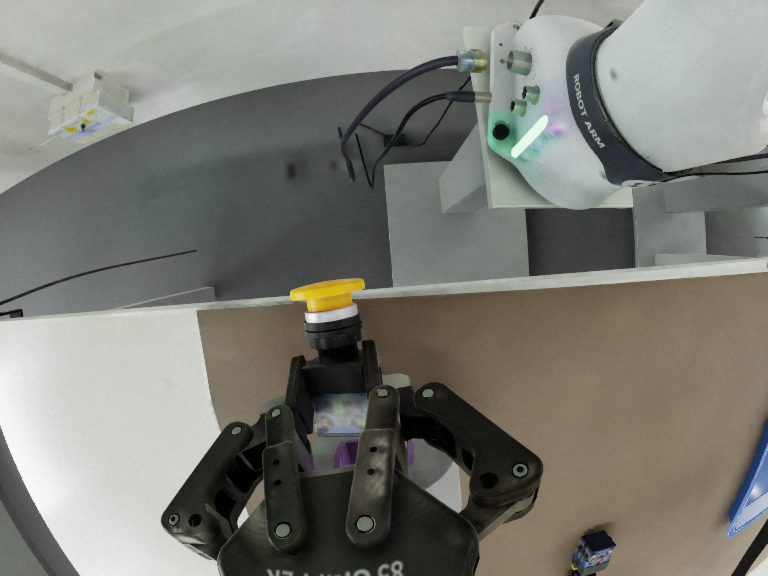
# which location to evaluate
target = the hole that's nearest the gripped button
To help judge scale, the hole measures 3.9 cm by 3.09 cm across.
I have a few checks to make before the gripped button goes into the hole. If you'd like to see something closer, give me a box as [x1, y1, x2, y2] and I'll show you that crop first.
[240, 230, 530, 520]
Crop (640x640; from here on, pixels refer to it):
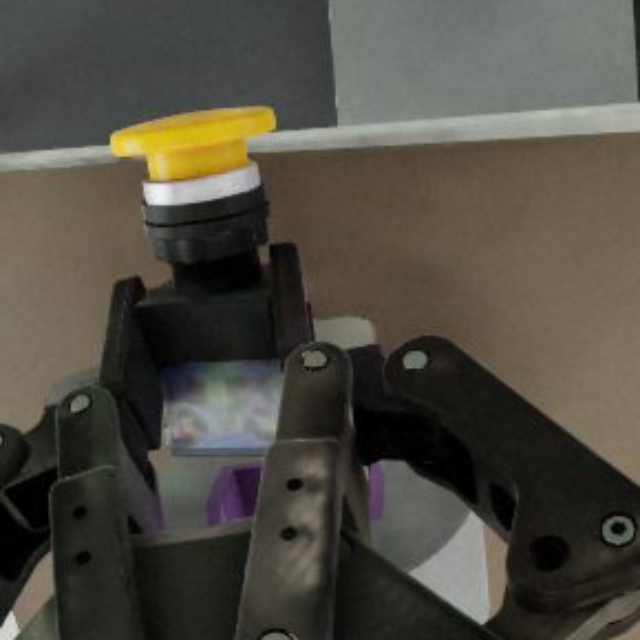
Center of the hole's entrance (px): (294, 491)
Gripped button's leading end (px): (248, 429)
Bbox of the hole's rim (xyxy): [215, 450, 376, 534]
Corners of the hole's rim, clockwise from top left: (225, 470), (364, 450), (376, 512), (215, 534)
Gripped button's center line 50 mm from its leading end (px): (210, 235)
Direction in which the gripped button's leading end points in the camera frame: [0.15, 0.99, 0.08]
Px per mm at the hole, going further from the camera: 2.0
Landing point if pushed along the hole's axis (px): (264, 497)

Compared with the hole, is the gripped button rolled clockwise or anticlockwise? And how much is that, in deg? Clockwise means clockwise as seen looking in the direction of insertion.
Clockwise, 13°

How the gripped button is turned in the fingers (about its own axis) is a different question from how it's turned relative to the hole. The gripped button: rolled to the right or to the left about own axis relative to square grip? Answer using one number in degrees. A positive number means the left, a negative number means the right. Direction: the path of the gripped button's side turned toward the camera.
12

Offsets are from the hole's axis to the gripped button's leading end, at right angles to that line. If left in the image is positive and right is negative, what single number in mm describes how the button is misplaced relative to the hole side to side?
+8.0 mm

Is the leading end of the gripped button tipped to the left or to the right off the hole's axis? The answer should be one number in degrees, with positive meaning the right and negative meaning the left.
-1

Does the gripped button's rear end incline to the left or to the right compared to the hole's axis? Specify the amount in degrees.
Right, 1°
